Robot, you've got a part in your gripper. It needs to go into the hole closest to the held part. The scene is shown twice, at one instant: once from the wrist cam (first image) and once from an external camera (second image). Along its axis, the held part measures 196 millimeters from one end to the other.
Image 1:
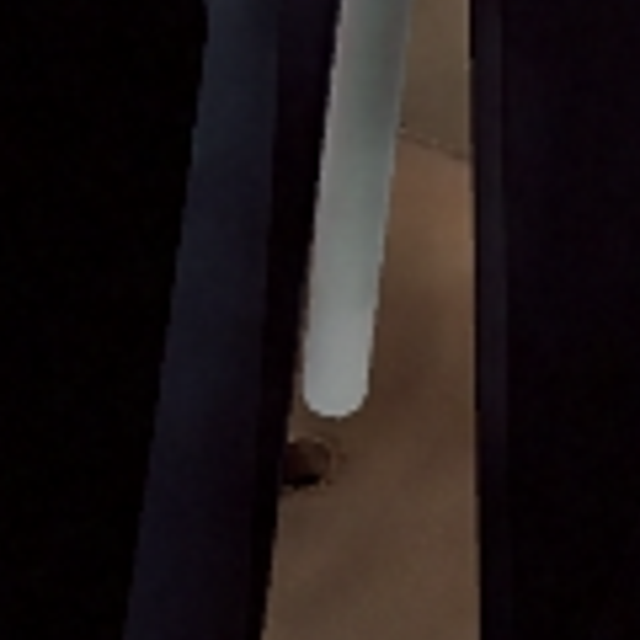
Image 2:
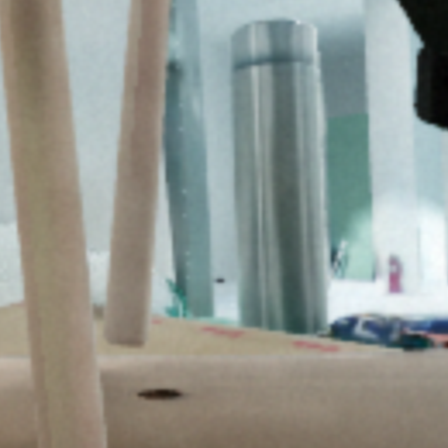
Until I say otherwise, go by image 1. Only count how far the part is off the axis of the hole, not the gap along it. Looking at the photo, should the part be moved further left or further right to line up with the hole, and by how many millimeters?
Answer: Further left, 3.1 mm

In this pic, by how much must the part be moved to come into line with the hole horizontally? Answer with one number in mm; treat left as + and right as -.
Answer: +3.1 mm

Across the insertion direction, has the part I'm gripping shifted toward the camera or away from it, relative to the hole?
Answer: It has shifted away from the camera.

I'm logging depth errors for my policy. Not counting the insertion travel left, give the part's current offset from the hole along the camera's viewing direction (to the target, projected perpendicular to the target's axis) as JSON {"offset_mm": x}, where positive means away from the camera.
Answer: {"offset_mm": 1.8}

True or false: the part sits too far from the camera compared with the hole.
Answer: True

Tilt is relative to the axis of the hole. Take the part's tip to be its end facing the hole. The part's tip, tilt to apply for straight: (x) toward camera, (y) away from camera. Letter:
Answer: x

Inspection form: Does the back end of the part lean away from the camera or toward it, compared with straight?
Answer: The back end leans 12° toward the camera.

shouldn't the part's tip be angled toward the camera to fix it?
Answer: yes

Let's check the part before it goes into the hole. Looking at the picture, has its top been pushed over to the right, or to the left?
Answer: Right

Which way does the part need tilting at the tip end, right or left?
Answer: Right

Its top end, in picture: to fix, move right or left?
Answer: left
